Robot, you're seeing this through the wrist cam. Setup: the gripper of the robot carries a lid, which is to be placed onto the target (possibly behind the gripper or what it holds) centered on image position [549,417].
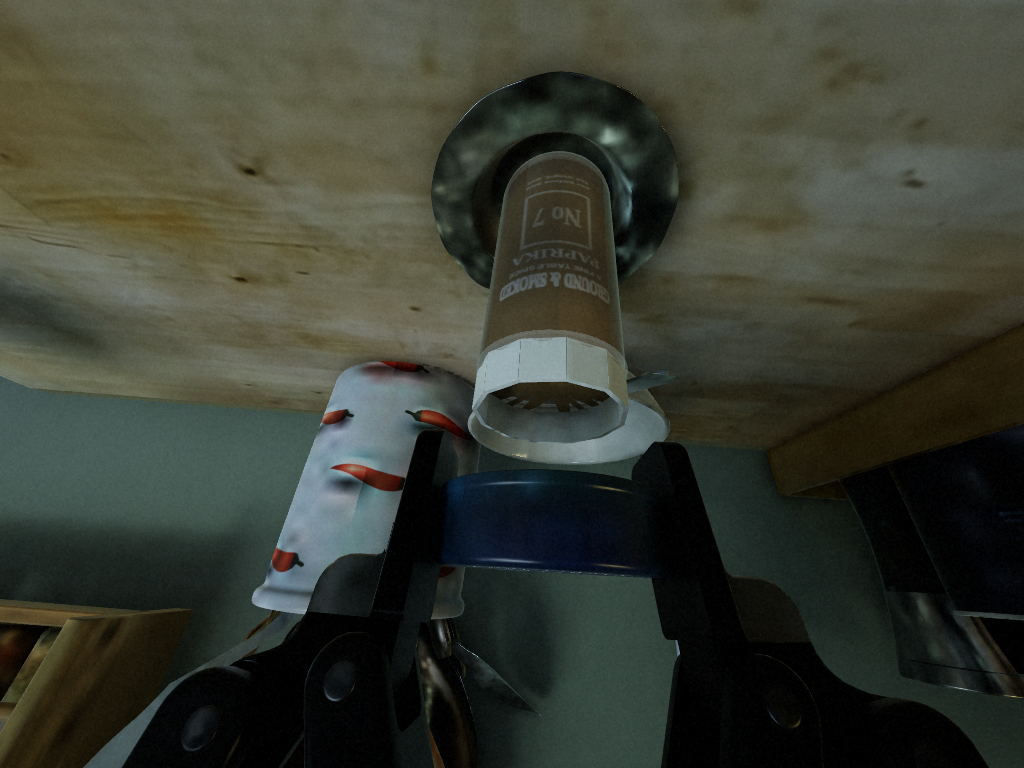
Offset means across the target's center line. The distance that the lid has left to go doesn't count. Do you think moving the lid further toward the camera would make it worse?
Yes

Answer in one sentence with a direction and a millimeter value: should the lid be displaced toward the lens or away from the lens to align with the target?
It should be displaced 6 mm away from the lens.
